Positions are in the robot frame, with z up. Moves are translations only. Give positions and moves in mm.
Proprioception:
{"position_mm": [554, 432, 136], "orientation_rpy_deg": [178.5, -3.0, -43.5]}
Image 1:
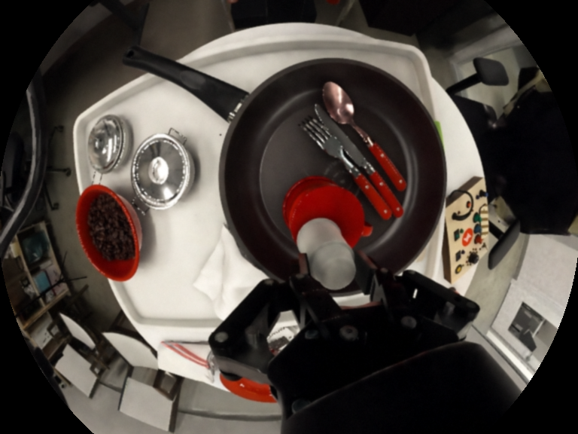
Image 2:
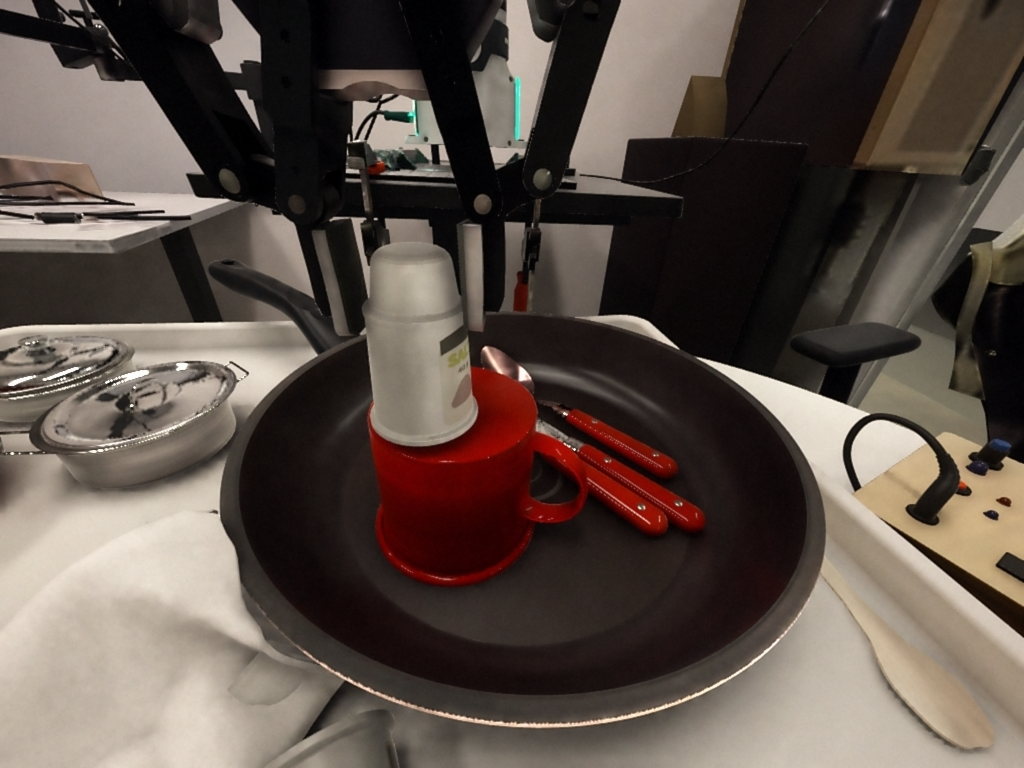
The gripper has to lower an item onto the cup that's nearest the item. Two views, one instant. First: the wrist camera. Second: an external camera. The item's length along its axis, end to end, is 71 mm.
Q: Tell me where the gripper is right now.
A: [554, 432, 136]
